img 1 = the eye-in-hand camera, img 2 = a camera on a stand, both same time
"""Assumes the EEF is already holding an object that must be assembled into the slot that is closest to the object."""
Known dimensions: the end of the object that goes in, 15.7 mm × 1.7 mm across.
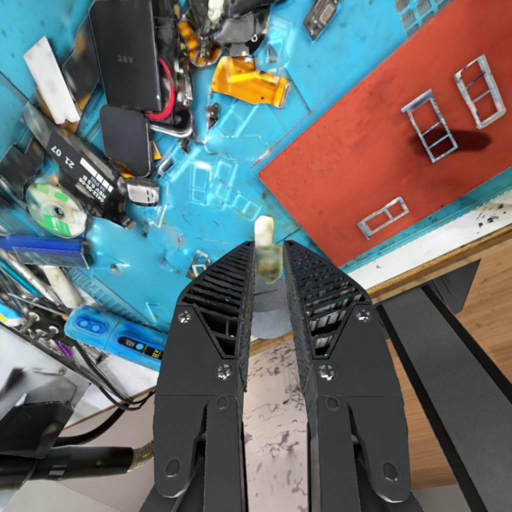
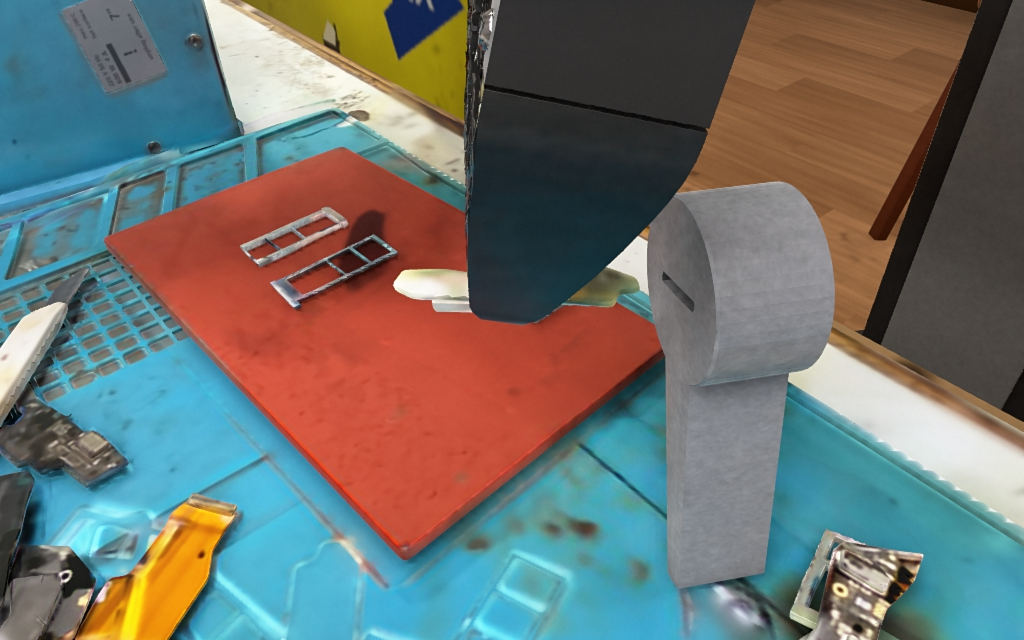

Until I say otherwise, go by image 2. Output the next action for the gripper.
Tilt the object's back end 5 degrees down in the image and 4 degrees away from the camera, pivoting on its leading end. Roll it 8 degrees counterclockwise, as seen from its back end. Move the object 0.0024 m down in the image and 0.0037 m toward the camera. Then push it straight in.
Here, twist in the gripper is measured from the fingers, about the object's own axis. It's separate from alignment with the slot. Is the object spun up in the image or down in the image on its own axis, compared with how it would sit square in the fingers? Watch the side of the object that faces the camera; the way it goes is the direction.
up
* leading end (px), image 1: (270,283)
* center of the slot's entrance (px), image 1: (264,292)
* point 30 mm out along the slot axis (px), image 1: (257,249)
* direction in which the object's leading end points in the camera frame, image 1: [0.15, 0.80, 0.58]
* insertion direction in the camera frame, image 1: [0.15, 0.86, 0.48]
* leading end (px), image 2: (638,283)
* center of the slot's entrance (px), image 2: (677,291)
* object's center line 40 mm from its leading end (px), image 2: (425,290)
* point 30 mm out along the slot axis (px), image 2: (517,312)
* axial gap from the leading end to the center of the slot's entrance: 0.0060 m
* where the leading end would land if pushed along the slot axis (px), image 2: (669,279)
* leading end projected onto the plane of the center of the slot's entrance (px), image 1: (272,291)
